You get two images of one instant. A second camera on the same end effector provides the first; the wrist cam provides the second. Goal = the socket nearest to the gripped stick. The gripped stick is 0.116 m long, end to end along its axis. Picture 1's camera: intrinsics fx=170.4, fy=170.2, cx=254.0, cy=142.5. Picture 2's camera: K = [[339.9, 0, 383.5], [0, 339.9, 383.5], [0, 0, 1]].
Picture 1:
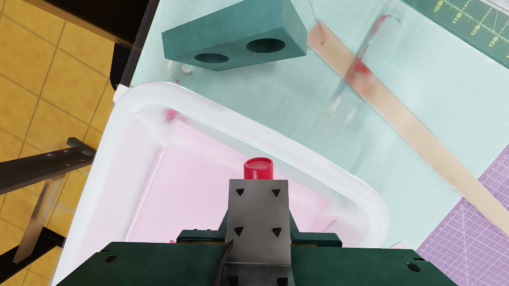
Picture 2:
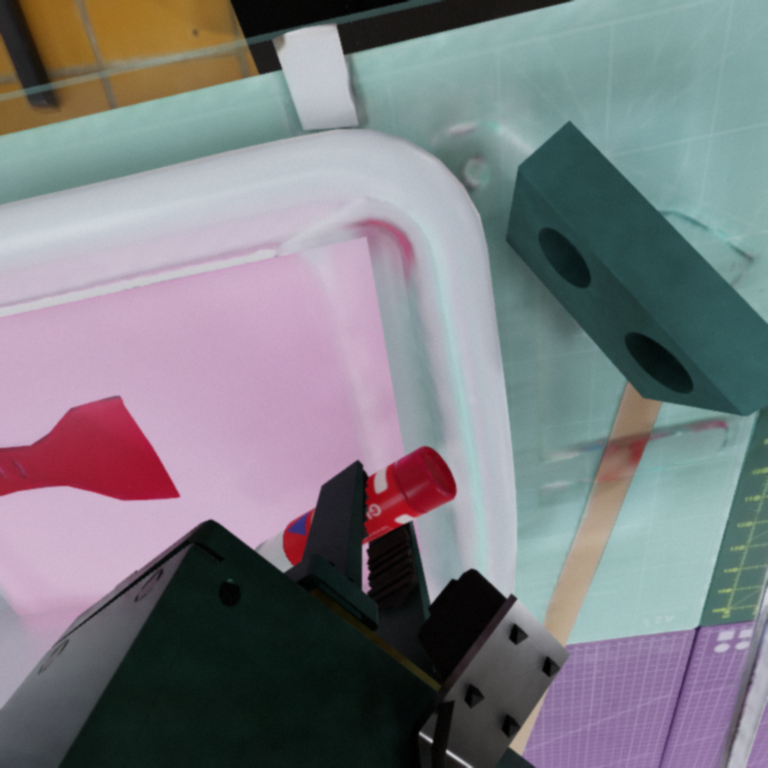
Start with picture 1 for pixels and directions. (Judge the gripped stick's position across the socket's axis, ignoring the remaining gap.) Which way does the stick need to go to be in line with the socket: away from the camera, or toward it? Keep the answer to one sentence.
It needs to go toward the camera.
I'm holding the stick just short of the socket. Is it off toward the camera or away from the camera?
It's off away from the camera.
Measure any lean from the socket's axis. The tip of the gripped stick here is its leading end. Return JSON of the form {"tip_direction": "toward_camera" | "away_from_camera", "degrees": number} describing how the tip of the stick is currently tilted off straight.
{"tip_direction": "toward_camera", "degrees": 5}
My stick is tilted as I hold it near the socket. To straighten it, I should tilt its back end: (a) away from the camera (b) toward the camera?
b
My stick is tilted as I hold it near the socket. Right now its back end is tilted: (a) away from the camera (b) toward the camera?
a
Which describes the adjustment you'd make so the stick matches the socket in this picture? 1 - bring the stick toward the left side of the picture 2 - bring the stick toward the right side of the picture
2
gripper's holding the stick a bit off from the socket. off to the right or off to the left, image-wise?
to the left
